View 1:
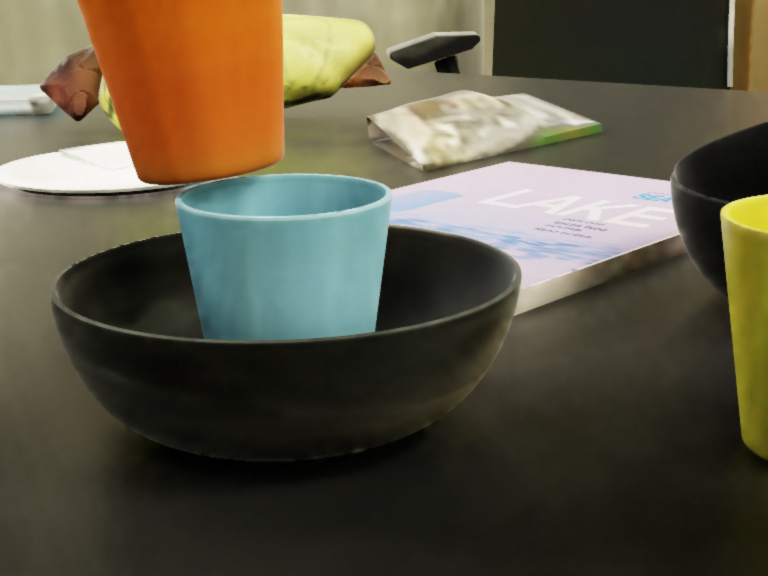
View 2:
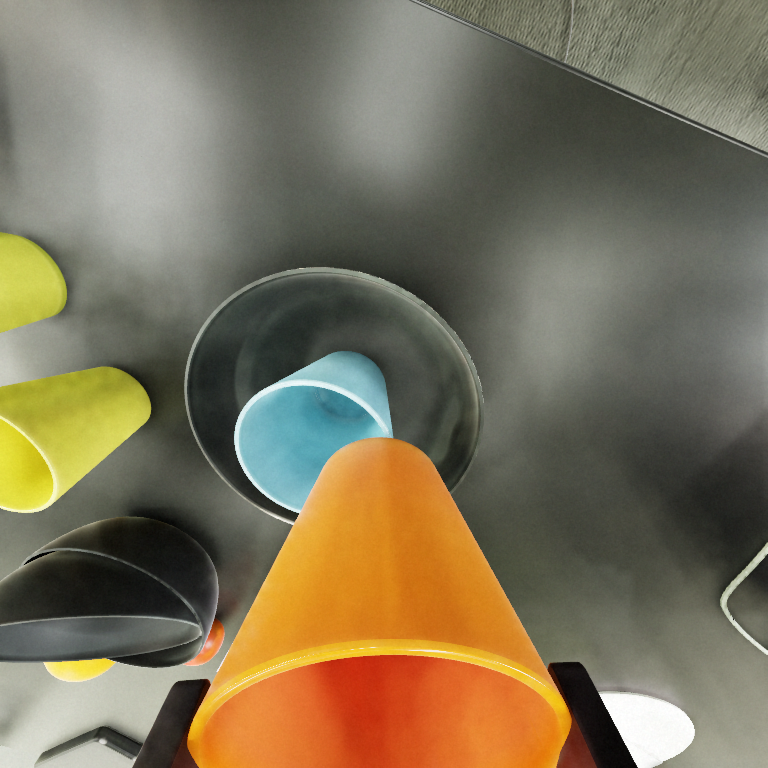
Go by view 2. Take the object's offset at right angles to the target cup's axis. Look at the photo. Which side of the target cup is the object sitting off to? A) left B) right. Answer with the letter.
B
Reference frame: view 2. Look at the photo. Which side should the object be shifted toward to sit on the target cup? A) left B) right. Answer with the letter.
A
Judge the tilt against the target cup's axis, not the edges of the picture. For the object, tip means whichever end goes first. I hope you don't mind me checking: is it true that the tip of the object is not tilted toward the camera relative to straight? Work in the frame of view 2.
Yes
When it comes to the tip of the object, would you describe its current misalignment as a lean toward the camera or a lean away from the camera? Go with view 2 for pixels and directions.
Away
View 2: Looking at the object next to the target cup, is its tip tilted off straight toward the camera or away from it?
Its tip is tilted off away from the camera.
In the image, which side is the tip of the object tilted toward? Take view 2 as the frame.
Left
